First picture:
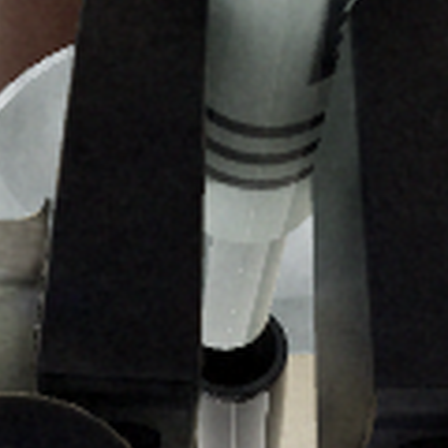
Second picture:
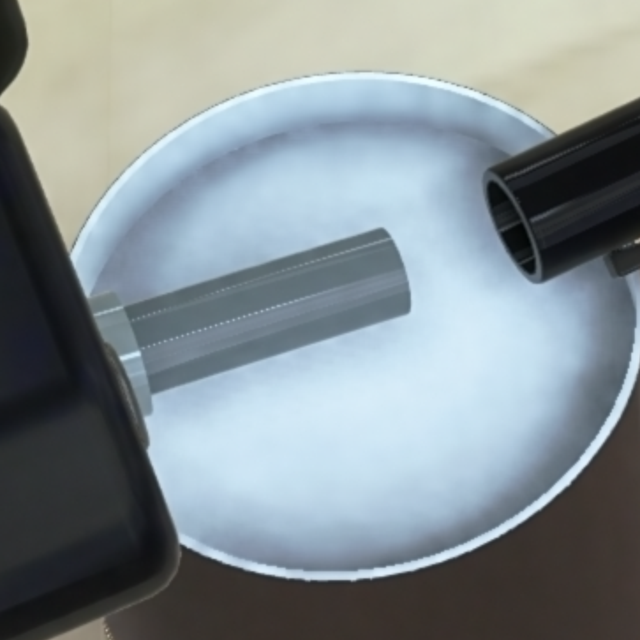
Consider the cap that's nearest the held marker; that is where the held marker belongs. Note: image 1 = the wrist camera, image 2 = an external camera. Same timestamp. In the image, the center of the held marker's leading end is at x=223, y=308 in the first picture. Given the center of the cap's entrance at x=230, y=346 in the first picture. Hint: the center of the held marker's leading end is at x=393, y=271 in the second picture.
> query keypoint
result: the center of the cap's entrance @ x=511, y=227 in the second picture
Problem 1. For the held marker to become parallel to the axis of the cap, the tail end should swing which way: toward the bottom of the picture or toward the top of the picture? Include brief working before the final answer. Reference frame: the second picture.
Leading end at x=393, y=271
20 mm back along its center line: x=198, y=332
If it were straight, that would be at x=207, y=358
The difference has a component of 26.9 px toward the top of the picture
At about 10.51 px/mm, that's 26.9 / 10.51 = 2.6 mm
Its tail end leans asin(2.6 / 20) = 7° that way, so its leading end points toward the bottom of the picture
So: Down

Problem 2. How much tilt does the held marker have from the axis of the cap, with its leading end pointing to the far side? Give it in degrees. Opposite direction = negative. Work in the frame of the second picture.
+4

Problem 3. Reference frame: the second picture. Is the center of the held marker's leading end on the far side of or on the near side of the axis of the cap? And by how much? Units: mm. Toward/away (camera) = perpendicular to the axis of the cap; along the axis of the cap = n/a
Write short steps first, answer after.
The second picture: leading end at x=393, y=271, cap at x=511, y=227
The first picture: leading end at x=223, y=308, cap at x=230, y=346
Let g be the gap along the axis, d the offset away from the second picture's camera, and s the offset downward in the second picture
s ≈ -1.1 mm
In the second picture it looks 12.2 mm out along the axis: 0.97 g + 0.25 d = 12.2
In the first picture it looks 3.9 mm out along the axis: 0.49 g + 0.74 d + 0.46 s = 3.9
Solving: g = 13.3 mm, d = -2.9 mm
So: 2.9 mm to the near side
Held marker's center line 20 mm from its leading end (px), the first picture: x=238, y=215
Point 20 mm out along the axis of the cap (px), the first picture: x=230, y=246
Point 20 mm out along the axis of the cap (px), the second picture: x=332, y=311
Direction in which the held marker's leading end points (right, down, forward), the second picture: [0.92, -0.30, 0.24]
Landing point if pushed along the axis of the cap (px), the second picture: x=514, y=214
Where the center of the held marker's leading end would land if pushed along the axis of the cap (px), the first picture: x=224, y=370
